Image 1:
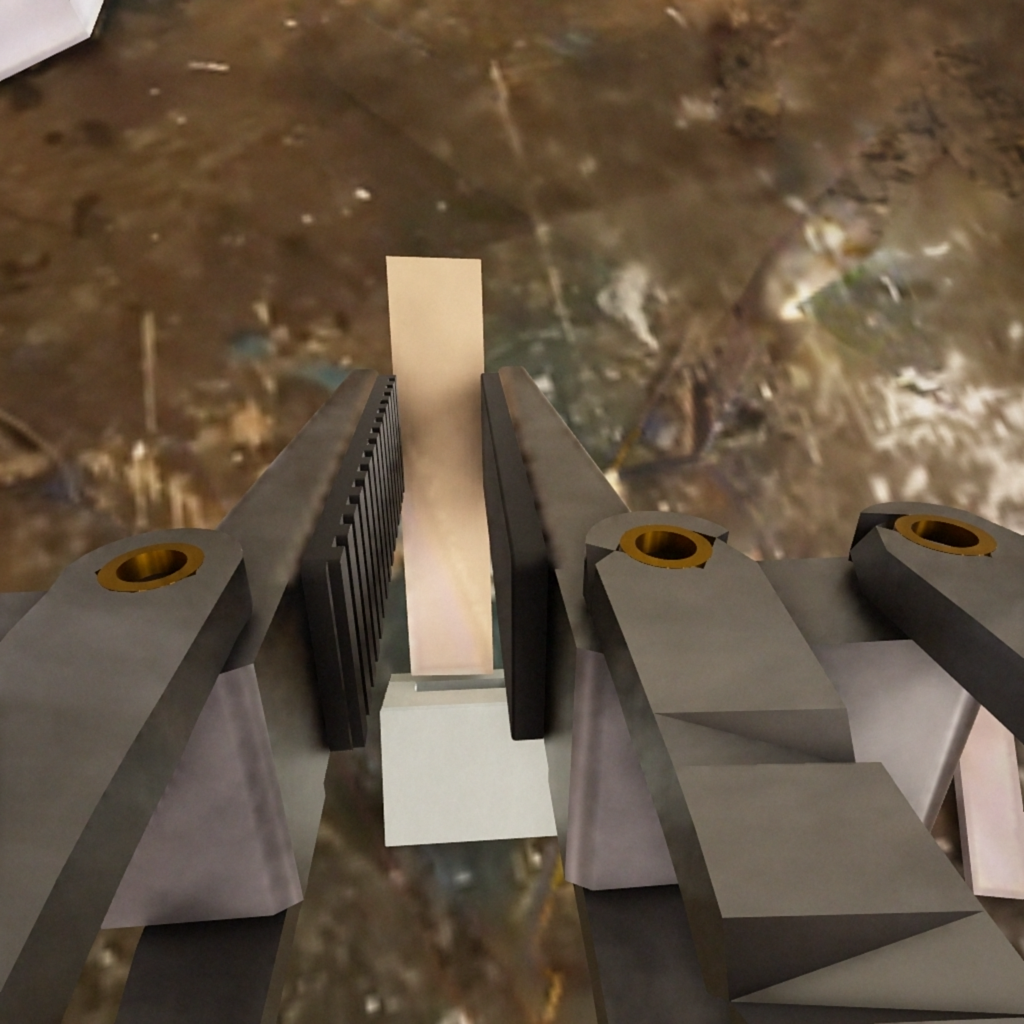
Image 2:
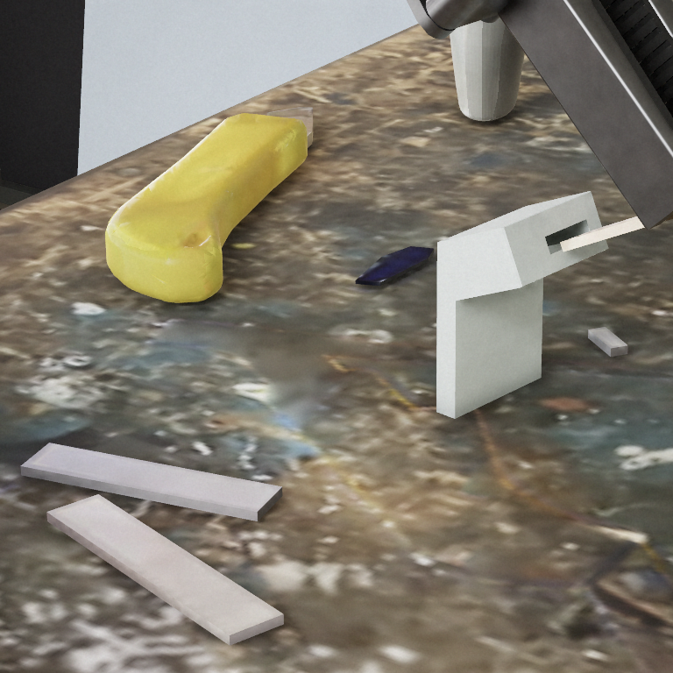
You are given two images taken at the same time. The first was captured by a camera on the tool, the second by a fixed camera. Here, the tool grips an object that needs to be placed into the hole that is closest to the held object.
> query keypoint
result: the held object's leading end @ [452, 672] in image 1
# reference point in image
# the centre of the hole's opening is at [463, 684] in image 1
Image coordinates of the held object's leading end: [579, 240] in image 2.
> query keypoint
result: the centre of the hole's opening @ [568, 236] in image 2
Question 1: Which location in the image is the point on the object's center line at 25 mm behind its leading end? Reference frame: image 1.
[447, 542]

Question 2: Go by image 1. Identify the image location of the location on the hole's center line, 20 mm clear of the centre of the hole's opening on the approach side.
[460, 578]

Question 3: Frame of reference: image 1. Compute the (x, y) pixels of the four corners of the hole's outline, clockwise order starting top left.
[416, 681], [509, 677], [511, 687], [414, 692]

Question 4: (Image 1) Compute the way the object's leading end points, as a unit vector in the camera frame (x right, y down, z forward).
[0.02, 0.98, 0.17]

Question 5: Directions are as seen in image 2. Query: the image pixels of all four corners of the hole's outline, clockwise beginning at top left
[544, 236], [586, 219], [591, 236], [550, 254]

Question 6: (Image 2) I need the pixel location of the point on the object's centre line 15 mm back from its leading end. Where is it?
[620, 228]

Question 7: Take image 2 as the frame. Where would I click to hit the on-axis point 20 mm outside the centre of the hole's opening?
[623, 224]

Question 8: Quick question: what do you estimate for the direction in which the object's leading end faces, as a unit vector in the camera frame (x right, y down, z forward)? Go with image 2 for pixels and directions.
[-0.64, 0.19, 0.74]

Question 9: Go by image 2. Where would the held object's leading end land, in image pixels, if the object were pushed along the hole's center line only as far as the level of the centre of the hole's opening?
[575, 241]

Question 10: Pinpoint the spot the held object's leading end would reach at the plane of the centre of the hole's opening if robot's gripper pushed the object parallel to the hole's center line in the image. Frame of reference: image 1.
[453, 681]

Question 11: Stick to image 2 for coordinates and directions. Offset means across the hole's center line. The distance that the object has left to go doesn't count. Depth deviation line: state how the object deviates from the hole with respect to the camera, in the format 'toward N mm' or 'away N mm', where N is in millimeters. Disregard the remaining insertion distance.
away 2.1 mm

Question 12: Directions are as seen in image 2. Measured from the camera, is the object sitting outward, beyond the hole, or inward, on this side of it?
Outward

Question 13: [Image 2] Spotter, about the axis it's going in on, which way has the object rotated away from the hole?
Clockwise

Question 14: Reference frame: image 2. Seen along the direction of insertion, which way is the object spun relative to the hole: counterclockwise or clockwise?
It's spun clockwise.

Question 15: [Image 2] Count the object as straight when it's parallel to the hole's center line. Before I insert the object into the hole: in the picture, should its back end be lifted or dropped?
Dropped

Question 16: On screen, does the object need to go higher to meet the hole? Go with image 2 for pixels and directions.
Yes

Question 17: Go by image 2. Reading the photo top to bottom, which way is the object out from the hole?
Toward the bottom

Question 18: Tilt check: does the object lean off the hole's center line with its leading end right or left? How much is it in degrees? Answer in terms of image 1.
0.6 degrees right

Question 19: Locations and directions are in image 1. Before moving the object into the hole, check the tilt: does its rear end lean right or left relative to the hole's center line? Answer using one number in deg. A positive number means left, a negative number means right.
0.6

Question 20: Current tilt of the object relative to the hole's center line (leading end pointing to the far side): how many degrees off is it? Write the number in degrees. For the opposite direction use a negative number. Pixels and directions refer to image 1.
3.5

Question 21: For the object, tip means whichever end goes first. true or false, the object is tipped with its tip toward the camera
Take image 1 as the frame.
false
